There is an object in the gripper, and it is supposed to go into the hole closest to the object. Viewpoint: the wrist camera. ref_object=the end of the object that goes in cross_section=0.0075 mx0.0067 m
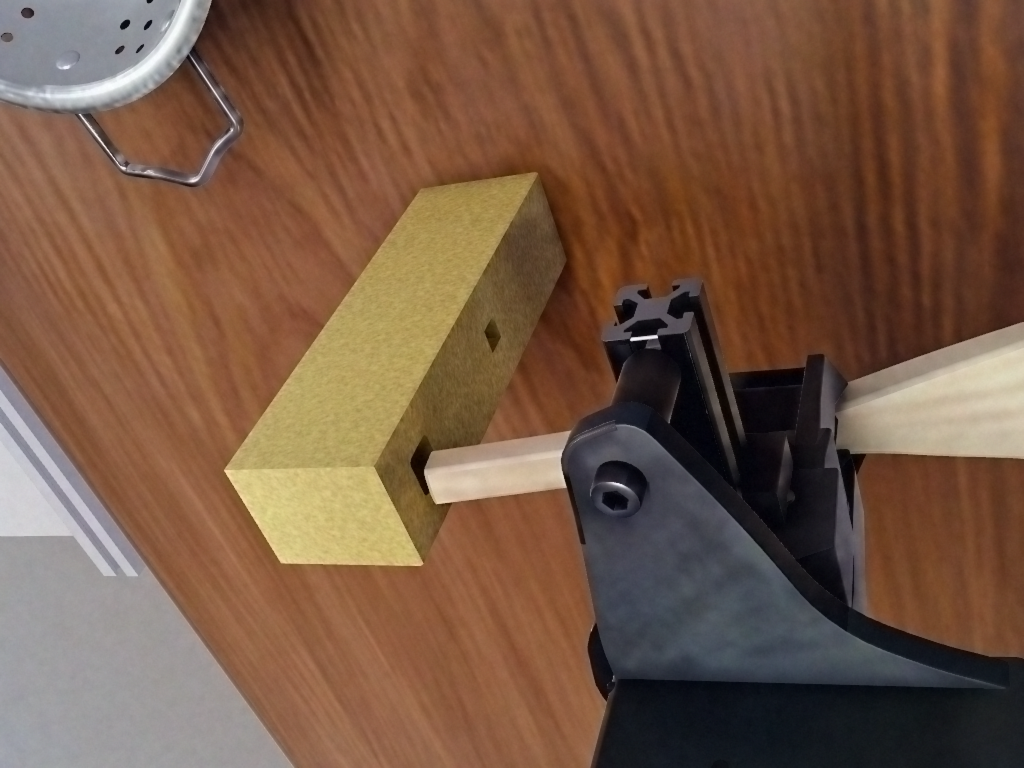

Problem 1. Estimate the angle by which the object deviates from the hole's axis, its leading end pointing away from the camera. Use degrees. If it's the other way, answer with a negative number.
-7
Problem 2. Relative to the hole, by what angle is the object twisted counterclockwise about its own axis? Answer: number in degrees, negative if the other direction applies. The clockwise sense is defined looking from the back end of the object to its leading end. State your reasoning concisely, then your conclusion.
Across its leading end, its midline runs from x=424, y=460 to x=437, y=495
Matched to the hole, that would run from x=423, y=462 to x=438, y=493
So it's rolled about 7° clockwise
Answer: -7
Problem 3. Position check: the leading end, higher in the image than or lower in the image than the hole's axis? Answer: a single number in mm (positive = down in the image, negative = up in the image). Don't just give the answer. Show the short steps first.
Leading end at x=430, y=478, hole at x=425, y=465
Gap along the axis ≈ 0.8 mm
Pushed straight in, it lands at x=426, y=478
Its miss has a component of 12.9 px down in the image
Scale that way ≈ 5.79 px/mm
Offset = 12.9 / 5.79 = 2.2 mm
Answer: +2.2
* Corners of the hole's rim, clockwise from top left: x=424, y=432, x=441, y=467, x=426, y=498, x=408, y=462
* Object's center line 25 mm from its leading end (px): x=569, y=460
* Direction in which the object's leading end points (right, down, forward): [-0.94, 0.14, 0.30]
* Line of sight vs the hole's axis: 60 deg
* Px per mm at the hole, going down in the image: 5.8
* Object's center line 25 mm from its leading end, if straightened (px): x=564, y=475
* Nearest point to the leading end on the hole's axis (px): x=429, y=465
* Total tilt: 9 deg
